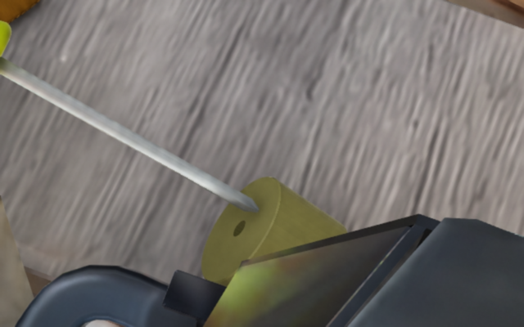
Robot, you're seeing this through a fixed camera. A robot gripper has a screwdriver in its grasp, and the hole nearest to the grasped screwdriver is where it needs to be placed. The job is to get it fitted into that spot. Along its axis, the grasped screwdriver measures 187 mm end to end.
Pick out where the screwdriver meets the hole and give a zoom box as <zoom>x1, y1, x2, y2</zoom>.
<zoom>170, 140, 320, 290</zoom>
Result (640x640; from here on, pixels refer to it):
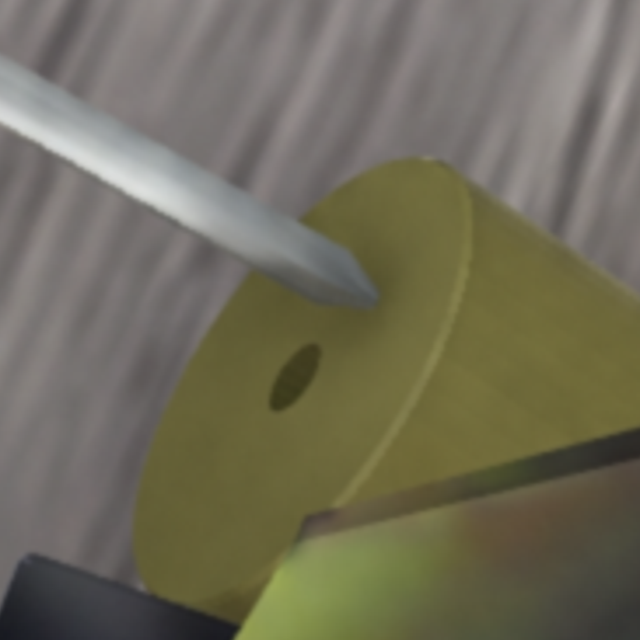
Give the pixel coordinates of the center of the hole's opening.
(295, 377)
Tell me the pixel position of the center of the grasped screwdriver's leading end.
(375, 301)
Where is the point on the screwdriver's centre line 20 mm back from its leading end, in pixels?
(157, 179)
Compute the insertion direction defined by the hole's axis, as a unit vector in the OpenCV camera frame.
[0.76, 0.52, 0.39]
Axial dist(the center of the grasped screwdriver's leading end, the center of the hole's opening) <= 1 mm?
yes
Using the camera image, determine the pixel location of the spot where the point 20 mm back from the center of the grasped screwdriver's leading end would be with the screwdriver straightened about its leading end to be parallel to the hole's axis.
(174, 169)
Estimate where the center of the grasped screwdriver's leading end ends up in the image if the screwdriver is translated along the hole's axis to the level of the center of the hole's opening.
(382, 306)
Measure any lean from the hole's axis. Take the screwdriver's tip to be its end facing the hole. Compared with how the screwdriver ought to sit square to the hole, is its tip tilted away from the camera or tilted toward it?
Toward it
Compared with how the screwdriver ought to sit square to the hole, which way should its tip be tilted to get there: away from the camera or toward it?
Away from the camera
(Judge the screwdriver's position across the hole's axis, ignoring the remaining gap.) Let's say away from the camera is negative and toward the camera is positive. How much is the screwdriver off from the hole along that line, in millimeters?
+6.6 mm
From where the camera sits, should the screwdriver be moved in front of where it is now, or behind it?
behind
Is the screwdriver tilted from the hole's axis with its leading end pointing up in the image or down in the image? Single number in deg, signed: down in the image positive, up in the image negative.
-3.9
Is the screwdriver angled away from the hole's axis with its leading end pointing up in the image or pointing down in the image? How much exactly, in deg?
up, 3.9 degrees
